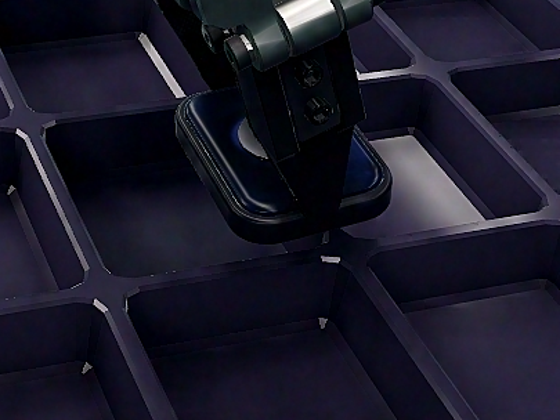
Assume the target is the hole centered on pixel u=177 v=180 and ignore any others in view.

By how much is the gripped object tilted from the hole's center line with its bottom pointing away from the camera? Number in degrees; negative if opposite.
5
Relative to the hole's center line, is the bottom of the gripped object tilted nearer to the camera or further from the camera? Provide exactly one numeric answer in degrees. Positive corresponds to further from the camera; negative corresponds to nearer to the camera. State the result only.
5
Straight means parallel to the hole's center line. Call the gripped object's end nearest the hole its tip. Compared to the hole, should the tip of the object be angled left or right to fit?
Left.
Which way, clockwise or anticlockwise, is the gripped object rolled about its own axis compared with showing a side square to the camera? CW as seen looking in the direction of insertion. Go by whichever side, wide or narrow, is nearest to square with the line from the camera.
anticlockwise
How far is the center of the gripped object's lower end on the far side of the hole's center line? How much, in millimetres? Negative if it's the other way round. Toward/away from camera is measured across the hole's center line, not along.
-14.8
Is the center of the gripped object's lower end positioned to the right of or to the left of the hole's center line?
right
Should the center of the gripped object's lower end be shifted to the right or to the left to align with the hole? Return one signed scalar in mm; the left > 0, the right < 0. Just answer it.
24.4
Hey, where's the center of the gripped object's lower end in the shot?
(279, 167)
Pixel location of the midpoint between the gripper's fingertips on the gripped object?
(274, 153)
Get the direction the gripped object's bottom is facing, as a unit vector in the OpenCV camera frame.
[0.05, 0.81, 0.59]
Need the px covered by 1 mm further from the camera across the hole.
2.3
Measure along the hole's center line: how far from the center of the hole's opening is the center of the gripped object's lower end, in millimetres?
17.0 mm
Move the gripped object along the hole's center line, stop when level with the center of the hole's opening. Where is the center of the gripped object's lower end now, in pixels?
(272, 225)
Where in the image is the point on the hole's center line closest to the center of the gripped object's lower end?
(182, 123)
